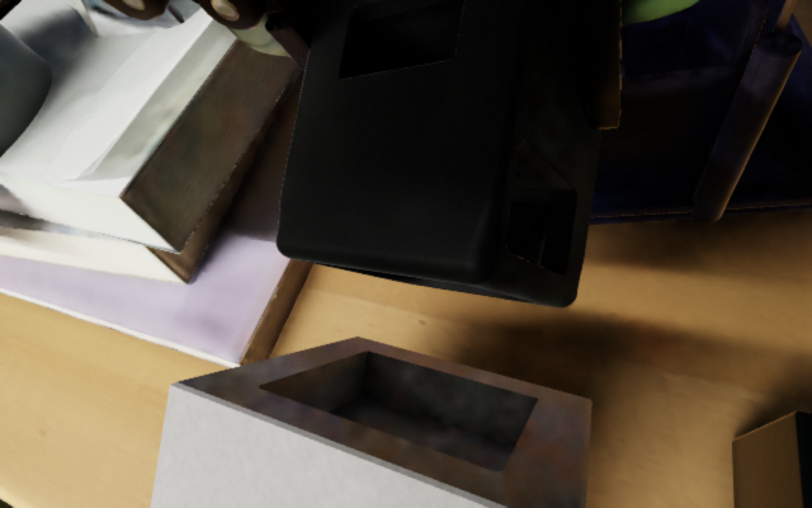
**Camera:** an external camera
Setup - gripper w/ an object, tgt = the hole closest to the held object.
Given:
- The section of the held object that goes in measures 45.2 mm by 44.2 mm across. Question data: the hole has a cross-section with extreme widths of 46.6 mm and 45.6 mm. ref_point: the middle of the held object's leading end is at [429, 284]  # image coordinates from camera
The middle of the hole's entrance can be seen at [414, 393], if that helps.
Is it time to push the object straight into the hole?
No. Tilt the object's back end 6.4° to the near side, pivoting on its leading end. Turn it 13.4° counterclockwise, as seen from its back end. Shift the object 0.7 mm right and 7.0 mm to the far side. Then push it straight in.
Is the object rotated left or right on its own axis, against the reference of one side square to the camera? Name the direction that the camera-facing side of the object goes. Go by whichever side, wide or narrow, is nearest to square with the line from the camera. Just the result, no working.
left
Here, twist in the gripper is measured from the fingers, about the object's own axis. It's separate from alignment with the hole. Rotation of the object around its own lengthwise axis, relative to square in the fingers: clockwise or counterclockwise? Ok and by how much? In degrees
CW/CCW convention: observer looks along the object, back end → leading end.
8.3° clockwise
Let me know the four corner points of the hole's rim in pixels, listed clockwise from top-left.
[254, 386], [367, 350], [538, 398], [501, 473]
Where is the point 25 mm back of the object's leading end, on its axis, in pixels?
[450, 161]
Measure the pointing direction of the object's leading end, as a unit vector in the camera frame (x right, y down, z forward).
[-0.17, 0.98, -0.09]
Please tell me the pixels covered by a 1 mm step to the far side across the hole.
1.5
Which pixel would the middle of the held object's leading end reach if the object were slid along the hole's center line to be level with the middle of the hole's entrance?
[408, 403]
